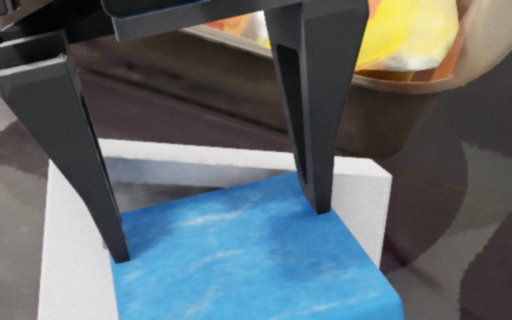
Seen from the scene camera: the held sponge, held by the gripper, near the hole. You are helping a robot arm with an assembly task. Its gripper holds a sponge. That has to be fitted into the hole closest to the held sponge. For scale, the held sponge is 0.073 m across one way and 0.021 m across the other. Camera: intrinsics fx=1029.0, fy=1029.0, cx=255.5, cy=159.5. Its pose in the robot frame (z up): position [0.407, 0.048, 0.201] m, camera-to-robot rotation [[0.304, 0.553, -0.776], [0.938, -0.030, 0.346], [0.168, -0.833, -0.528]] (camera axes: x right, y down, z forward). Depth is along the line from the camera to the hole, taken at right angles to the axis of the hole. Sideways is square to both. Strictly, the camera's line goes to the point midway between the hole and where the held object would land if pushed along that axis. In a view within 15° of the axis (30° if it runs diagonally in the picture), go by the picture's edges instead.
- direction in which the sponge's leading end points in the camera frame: [-0.19, -0.30, 0.93]
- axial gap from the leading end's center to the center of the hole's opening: 0.8 mm
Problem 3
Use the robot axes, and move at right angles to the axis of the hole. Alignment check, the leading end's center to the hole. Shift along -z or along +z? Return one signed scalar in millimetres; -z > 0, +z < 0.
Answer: 1.5
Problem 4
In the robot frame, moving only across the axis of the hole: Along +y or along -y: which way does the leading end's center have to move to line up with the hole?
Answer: +y
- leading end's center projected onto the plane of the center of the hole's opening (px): (210, 217)
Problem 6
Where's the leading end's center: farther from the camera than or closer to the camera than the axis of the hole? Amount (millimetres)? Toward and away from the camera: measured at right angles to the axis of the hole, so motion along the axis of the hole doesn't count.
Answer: closer, 2.3 mm
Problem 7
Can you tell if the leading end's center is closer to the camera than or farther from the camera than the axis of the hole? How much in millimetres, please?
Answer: closer, 2.3 mm
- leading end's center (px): (210, 218)
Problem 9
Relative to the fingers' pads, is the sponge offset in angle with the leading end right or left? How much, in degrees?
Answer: 0°
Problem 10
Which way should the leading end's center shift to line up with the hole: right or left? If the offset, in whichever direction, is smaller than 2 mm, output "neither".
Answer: neither
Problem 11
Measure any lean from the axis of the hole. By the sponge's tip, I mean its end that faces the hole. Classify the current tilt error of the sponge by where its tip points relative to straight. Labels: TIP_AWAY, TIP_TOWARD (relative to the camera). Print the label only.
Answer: TIP_TOWARD
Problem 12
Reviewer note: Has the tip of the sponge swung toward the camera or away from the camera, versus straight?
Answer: The tip has swung 5° toward the camera.
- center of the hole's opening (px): (214, 222)
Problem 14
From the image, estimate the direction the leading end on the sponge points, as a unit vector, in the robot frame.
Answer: [-0.95, 0.15, -0.28]
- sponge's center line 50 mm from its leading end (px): (234, 275)
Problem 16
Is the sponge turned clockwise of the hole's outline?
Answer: No.
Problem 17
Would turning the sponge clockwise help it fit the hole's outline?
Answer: Yes.
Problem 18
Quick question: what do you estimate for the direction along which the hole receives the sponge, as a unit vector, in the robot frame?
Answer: [-0.92, 0.17, -0.35]
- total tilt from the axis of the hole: 5°
